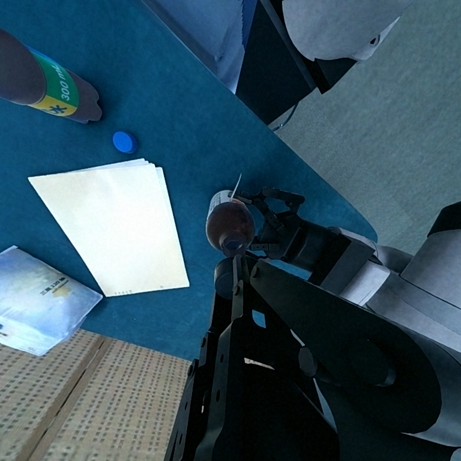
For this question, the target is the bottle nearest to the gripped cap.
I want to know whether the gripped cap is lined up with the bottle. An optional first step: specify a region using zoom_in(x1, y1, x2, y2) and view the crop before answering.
zoom_in(180, 220, 280, 320)
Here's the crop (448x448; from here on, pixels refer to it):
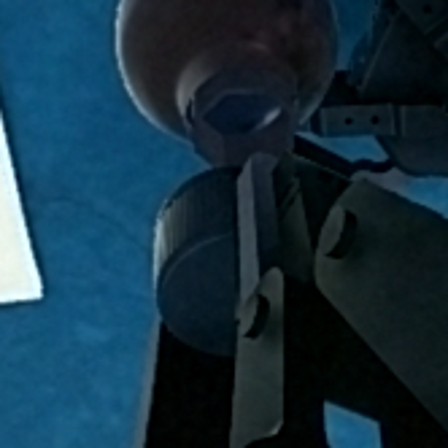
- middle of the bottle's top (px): (245, 132)
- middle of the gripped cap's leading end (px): (231, 228)
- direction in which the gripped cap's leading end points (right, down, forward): [-0.06, -0.39, 0.92]
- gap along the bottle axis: 22.7 mm
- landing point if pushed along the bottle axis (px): (224, 163)
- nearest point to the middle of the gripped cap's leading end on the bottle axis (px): (256, 194)
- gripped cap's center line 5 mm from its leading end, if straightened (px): (234, 245)

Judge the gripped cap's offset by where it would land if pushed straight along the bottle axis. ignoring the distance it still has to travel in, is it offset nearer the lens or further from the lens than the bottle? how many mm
further from the lens, 7.4 mm

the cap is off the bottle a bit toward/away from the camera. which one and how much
away, 7.4 mm

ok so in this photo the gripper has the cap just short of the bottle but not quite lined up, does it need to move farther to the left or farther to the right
farther to the right

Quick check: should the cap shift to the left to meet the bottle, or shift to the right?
It should shift to the right.

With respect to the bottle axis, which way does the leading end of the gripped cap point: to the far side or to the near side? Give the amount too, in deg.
far side, 1.0 degrees

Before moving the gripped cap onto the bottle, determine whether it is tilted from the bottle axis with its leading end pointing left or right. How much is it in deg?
right, 0.6 degrees
